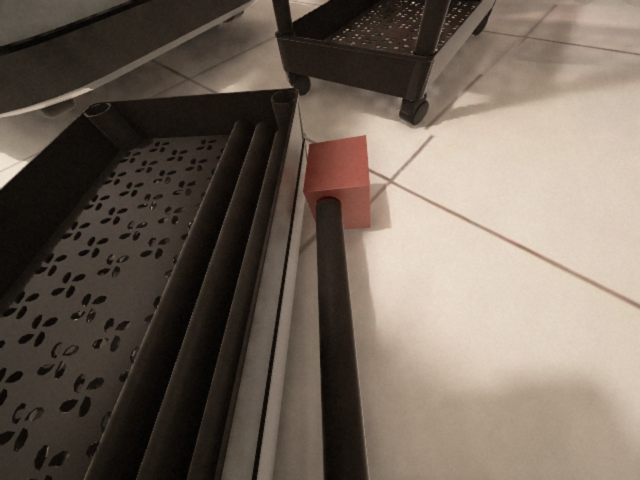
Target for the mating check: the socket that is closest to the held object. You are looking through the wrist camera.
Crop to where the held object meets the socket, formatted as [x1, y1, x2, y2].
[250, 140, 390, 280]
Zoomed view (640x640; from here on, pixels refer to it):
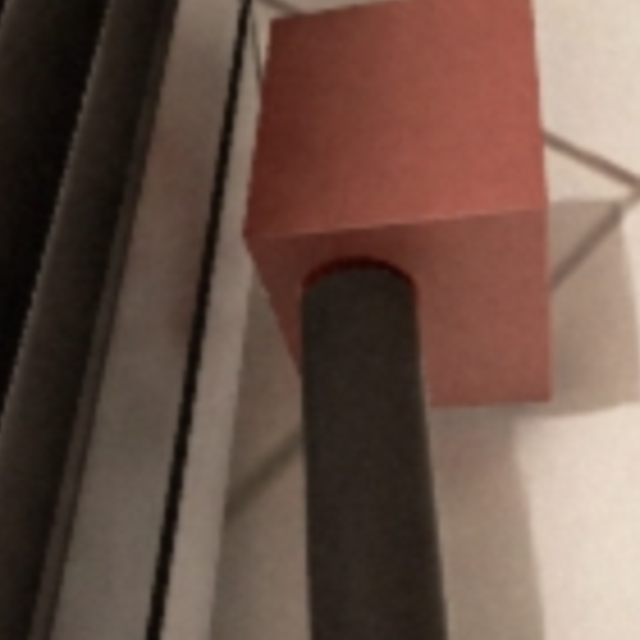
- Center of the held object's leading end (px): (357, 306)
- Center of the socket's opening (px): (358, 298)
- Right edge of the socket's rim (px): (419, 301)
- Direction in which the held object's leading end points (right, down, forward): [-0.03, -0.87, 0.49]
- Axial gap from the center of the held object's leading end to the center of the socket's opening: 0.53 cm
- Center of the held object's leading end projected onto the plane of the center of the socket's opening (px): (359, 280)

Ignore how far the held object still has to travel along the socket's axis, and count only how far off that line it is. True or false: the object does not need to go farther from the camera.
False

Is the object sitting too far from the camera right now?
No

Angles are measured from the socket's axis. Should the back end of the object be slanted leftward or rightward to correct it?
It should be slanted leftward.

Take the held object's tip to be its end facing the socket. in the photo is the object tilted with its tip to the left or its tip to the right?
left
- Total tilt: 5 degrees
